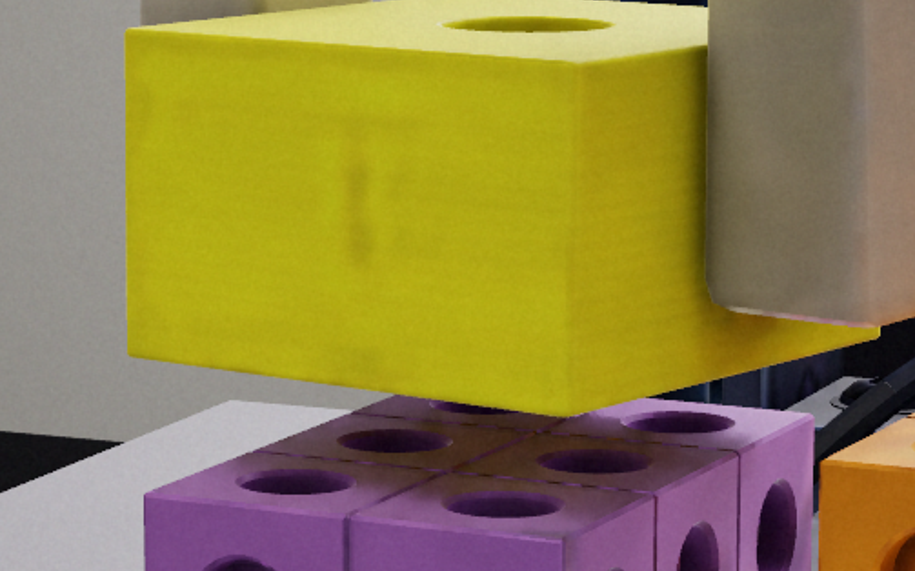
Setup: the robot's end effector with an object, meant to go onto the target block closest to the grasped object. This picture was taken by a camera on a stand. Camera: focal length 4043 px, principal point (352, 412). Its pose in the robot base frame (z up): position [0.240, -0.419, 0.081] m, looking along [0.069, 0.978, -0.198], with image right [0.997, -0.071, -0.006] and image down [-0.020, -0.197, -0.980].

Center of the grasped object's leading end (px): (509, 347)
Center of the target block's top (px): (493, 450)
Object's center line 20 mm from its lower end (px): (511, 132)
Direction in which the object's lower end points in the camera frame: [0.00, 0.98, 0.18]
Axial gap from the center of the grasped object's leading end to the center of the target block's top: 0.9 cm
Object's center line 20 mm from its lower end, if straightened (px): (509, 132)
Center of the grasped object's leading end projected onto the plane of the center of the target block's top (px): (509, 446)
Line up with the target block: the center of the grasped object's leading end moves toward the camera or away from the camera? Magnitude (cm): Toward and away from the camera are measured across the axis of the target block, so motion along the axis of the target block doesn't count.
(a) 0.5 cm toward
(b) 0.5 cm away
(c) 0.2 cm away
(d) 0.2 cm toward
d
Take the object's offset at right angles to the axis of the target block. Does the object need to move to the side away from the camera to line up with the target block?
No
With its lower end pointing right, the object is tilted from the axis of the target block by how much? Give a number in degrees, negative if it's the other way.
0
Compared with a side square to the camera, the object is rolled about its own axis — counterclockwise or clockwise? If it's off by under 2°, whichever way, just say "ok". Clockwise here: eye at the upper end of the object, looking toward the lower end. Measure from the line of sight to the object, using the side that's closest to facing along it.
Clockwise
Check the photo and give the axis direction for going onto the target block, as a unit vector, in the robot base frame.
[0.00, 0.00, -1.00]
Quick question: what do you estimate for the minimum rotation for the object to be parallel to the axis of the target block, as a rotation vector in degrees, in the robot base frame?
[1, -1, 0]
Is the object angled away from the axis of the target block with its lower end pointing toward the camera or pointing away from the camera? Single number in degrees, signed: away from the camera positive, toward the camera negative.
-1
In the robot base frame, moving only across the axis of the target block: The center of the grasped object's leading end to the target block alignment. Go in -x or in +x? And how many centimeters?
-x, 0.2 cm
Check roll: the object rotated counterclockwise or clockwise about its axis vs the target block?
Clockwise
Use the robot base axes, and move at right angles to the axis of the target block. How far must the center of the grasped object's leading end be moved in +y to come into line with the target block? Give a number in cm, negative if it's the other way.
-0.2
